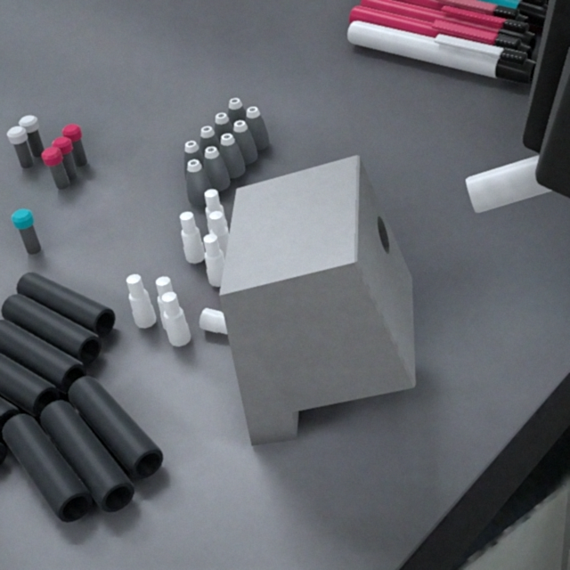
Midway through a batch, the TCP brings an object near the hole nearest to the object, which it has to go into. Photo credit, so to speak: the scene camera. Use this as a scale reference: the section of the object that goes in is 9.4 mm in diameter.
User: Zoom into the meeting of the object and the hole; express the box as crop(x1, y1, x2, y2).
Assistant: crop(350, 120, 570, 340)
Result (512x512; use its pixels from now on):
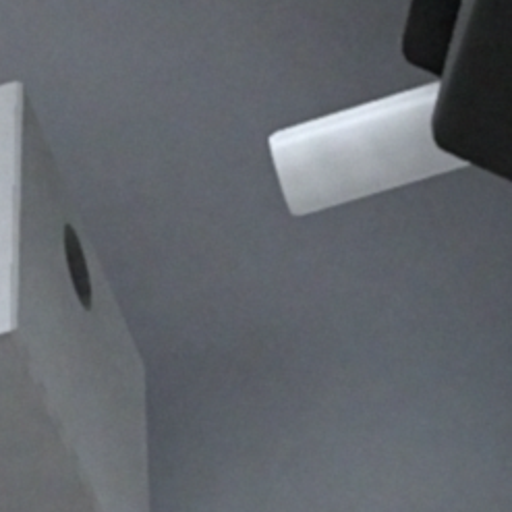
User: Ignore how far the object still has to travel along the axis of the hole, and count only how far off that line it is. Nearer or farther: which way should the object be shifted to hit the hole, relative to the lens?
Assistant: Nearer
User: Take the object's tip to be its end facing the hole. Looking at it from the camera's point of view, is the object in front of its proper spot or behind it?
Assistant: behind
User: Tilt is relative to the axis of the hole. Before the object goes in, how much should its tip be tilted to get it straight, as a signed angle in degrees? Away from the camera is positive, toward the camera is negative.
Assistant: +3°
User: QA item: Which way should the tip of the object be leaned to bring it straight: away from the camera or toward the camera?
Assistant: The tip should be leaned 3° away from the camera.
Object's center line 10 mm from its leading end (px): (370, 148)
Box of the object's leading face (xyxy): [268, 135, 293, 216]
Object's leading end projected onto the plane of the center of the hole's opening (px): (81, 227)
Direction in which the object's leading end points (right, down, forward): [-0.92, 0.27, 0.27]
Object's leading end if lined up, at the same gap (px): (283, 215)
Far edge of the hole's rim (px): (86, 264)
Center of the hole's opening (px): (77, 266)
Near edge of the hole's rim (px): (68, 269)
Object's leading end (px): (281, 176)
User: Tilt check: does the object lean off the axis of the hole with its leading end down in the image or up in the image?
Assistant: Down
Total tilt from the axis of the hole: 4°
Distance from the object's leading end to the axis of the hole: 8.3 mm
